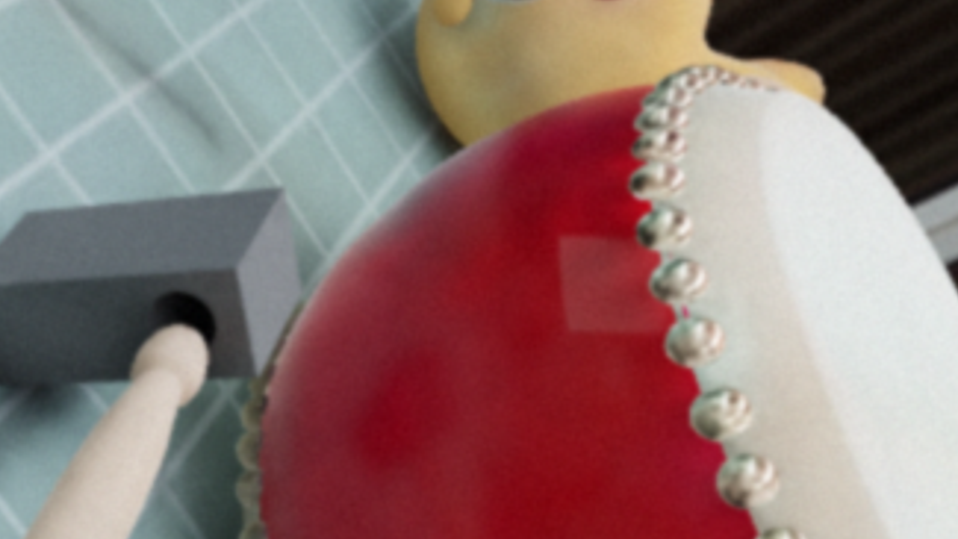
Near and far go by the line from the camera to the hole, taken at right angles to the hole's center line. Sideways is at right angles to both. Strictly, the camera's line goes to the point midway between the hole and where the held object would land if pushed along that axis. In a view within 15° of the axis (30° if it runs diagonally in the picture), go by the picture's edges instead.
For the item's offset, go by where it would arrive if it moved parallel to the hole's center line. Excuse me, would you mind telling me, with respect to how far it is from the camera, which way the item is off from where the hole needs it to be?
Too far from the camera
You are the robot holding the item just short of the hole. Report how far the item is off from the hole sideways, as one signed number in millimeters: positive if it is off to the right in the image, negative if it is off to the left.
+2.4 mm
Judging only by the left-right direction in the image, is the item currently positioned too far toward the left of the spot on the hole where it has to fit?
No
